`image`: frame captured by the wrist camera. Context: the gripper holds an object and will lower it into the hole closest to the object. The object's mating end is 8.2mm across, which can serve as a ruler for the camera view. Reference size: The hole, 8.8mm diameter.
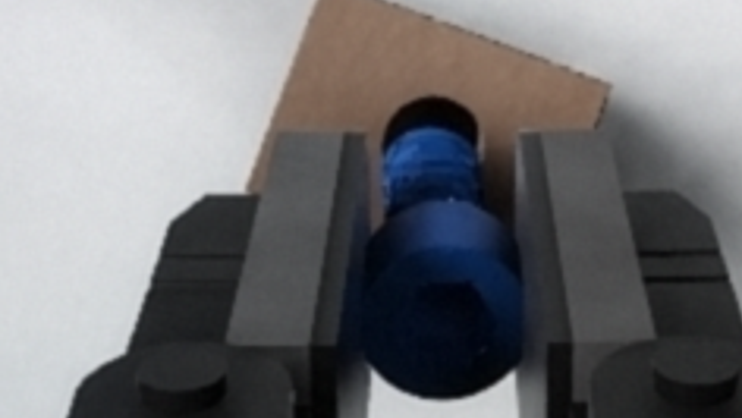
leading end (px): (431,169)
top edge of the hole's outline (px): (433,95)
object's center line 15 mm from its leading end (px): (438,246)
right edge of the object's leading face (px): (480,168)
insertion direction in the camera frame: [-0.09, -0.01, 1.00]
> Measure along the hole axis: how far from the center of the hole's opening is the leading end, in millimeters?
Can't tell exactly when looking along the axis: about 0 to 8 mm. A side view would help.
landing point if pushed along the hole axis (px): (431,166)
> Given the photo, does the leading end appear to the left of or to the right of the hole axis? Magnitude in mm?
0 mm
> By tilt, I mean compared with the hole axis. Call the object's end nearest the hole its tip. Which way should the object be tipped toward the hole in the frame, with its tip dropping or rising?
dropping
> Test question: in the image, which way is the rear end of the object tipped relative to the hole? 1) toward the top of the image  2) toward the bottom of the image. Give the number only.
2
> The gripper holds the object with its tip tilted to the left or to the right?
The tip is tilted to the left.
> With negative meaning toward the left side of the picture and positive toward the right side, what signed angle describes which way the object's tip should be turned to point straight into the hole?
+2°
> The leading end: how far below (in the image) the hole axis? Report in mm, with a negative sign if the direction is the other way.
2
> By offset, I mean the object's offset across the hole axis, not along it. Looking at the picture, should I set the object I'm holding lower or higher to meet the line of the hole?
higher
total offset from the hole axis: 2 mm
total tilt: 19°
